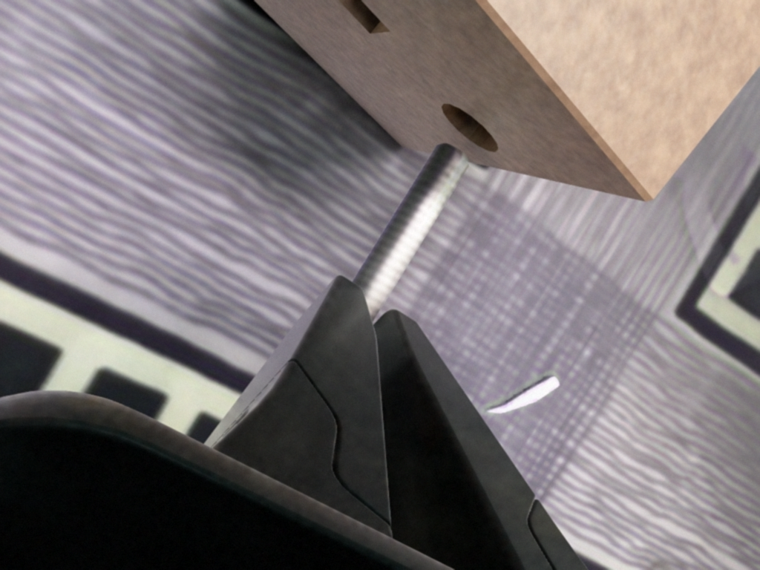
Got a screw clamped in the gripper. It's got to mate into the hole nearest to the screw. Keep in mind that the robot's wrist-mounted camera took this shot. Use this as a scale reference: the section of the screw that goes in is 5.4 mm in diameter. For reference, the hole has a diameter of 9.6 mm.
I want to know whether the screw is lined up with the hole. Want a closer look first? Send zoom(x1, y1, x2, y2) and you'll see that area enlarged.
zoom(290, 90, 550, 350)
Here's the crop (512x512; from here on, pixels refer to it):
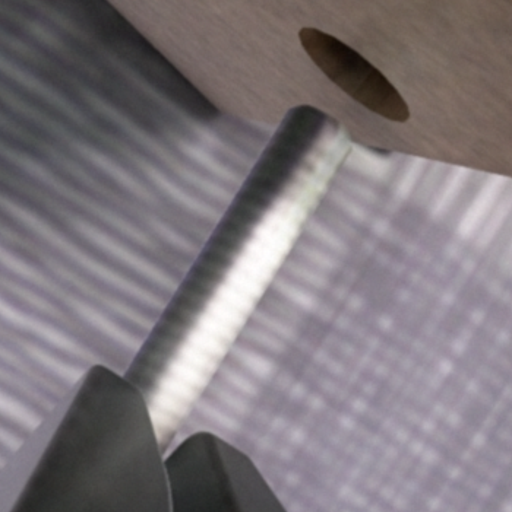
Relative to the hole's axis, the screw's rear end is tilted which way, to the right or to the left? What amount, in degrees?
right, 7°
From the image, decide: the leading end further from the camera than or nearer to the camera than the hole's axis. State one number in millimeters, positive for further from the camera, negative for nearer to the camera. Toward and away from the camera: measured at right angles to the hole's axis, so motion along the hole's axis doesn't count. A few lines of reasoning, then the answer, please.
Leading end at [325, 120], hole at [353, 75]
Gap along the axis ≈ 2.4 mm
Pushed straight in, it lands at [346, 95]
Its miss has a component of 20.3 px further from the camera
Scale that way ≈ 3.81 px/mm
Offset = 20.3 / 3.81 = 5.3 mm
=> 5.3
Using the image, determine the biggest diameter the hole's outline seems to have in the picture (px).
140 px
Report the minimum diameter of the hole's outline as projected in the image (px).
39 px
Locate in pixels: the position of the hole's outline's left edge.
[298, 29]
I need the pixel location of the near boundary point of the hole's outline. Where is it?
[366, 59]
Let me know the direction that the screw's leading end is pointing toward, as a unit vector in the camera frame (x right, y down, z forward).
[0.53, -0.85, 0.03]
